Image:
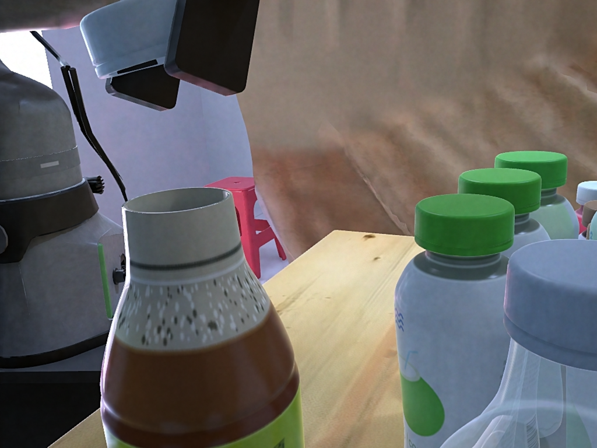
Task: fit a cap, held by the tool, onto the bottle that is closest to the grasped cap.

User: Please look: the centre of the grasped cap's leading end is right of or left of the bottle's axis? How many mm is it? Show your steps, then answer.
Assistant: Bottom at [163, 60], bottle at [178, 199]
Gap along the axis ≈ 39.4 mm
Pushed straight on, it lands at [180, 189]
Its miss has a component of 4.0 px right
Scale that way ≈ 3.33 px/mm
Offset = 4.0 / 3.33 = 1.2 mm
Answer: 1.2 mm right
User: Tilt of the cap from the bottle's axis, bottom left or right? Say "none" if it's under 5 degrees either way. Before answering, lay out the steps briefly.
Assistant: Bottom at [163, 60]
10 mm back along its center line: [152, 26]
If it were straight, that would be at [159, 24]
The difference has a component of 7.3 px left
At about 3.52 px/mm, that's 7.3 / 3.52 = 2.1 mm
Its top leans asin(2.1 / 10) = 12° that way, so its bottom points right
Answer: right
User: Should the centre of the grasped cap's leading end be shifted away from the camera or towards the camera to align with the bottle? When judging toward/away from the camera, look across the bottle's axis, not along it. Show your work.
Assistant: Bottom at [163, 60], bottle at [178, 199]
Gap along the axis ≈ 39.4 mm
Pushed straight on, it lands at [180, 189]
Its miss has a component of 9.0 px away from the camera
Scale that way ≈ 0.68 px/mm
Offset = 9.0 / 0.68 = 13.2 mm
Answer: towards
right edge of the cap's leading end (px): [226, 42]
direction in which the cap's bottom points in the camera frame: [0.27, 0.91, 0.30]
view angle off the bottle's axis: 77 degrees
